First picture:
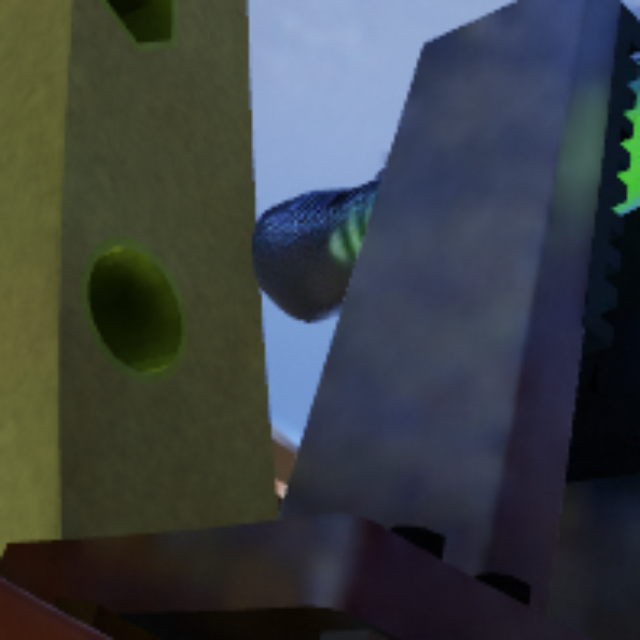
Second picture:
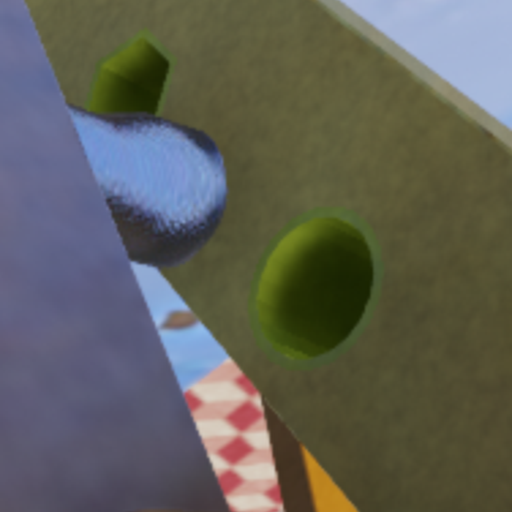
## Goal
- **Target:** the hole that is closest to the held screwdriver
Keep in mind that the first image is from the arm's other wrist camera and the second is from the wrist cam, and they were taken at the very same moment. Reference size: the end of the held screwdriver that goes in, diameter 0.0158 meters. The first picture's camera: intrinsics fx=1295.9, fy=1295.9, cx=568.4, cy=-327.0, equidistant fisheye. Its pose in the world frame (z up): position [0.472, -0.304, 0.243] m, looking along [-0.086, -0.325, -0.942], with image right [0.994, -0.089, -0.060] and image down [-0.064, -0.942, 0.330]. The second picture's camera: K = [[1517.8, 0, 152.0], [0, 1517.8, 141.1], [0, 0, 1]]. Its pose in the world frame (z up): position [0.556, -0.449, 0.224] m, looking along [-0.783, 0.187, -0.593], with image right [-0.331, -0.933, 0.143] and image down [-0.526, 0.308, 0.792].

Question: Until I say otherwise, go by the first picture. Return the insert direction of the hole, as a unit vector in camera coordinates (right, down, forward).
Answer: [-0.86, 0.45, 0.21]
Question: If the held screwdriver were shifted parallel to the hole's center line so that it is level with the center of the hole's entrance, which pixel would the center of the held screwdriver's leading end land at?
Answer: (151, 309)
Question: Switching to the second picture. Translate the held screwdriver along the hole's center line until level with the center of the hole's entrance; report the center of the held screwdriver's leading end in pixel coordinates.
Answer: (323, 264)
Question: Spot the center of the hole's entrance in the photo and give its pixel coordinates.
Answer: (313, 286)
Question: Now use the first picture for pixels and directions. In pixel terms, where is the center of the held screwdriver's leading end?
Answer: (283, 268)
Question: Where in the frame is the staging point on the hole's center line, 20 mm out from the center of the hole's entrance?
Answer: (248, 275)
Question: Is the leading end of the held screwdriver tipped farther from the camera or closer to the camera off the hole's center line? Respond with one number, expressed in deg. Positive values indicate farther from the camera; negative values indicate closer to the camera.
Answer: +7
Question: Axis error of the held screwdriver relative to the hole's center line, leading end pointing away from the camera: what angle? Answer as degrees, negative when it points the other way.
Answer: +7
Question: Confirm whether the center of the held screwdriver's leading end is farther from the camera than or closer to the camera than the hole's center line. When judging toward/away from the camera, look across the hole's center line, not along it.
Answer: farther
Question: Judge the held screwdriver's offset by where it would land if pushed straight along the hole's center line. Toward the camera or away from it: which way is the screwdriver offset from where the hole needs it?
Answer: Away
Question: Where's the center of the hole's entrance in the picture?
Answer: (136, 309)
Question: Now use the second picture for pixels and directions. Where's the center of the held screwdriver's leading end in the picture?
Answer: (192, 202)
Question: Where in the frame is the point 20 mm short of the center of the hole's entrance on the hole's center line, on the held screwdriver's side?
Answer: (201, 235)
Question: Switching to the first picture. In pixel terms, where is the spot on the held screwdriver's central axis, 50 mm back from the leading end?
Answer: (610, 140)
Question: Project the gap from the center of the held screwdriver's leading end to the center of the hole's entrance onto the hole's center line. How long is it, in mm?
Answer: 23.3 mm
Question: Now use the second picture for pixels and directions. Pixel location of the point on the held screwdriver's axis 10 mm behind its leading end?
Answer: (124, 183)
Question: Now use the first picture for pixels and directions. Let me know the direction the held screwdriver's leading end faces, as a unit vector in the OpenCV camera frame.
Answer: [-0.81, 0.50, 0.32]
